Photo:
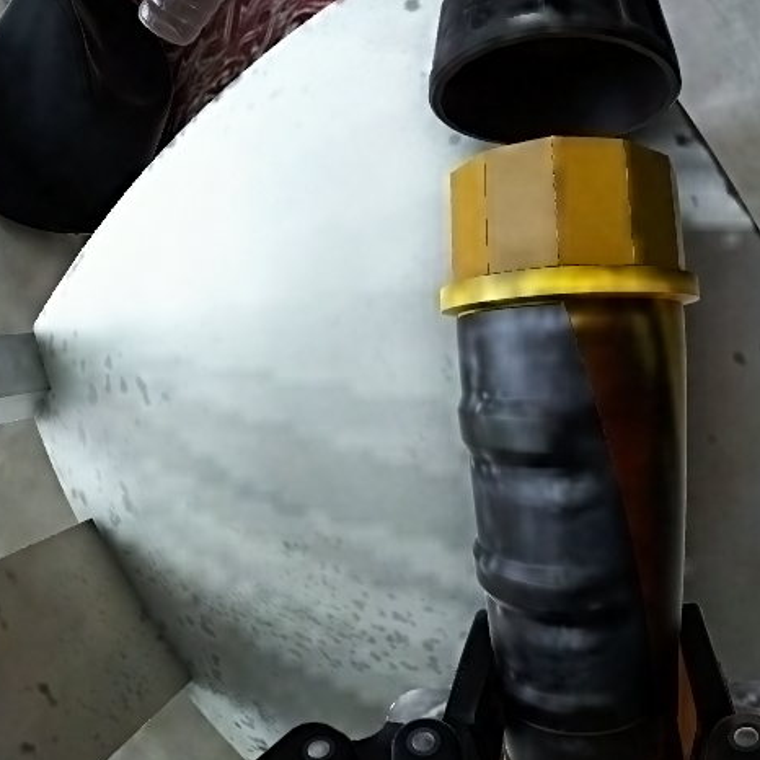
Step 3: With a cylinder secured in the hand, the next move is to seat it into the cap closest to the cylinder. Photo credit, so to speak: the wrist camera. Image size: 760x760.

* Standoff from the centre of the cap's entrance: 17.7 mm
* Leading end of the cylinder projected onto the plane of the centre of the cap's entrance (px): [556, 105]
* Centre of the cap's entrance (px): [555, 100]
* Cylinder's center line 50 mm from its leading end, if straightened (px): [579, 428]
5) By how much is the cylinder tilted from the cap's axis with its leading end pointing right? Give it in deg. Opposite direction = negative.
+0.7
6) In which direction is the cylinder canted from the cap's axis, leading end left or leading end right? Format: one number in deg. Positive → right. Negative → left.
+0.7
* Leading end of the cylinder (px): [562, 181]
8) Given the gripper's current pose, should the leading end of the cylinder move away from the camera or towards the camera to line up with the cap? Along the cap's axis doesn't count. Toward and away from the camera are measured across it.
Towards
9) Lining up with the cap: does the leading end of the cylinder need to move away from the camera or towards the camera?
Towards
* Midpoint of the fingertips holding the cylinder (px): [587, 632]
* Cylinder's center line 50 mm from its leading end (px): [577, 429]
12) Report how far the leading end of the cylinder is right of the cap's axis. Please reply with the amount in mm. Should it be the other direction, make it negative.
+0.1
